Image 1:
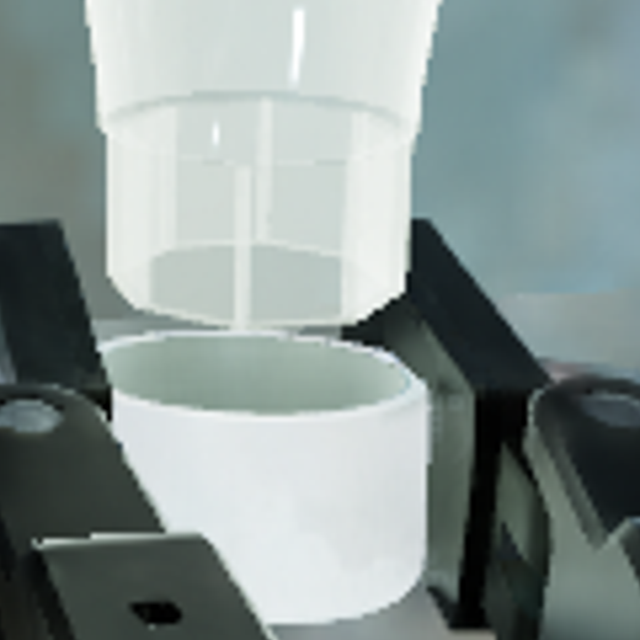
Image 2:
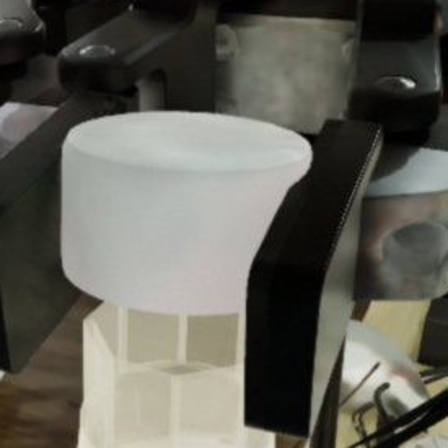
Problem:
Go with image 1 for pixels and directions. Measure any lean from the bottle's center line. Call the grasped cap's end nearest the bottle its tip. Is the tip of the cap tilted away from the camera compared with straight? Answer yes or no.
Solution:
yes
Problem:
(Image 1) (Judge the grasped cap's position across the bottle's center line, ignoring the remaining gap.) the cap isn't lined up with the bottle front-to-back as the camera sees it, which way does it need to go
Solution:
back, away from the camera
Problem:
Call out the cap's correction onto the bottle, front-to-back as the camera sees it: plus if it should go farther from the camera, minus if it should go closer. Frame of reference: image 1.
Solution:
+2 mm
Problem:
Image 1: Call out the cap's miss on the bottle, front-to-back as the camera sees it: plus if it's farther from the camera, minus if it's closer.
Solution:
-2 mm
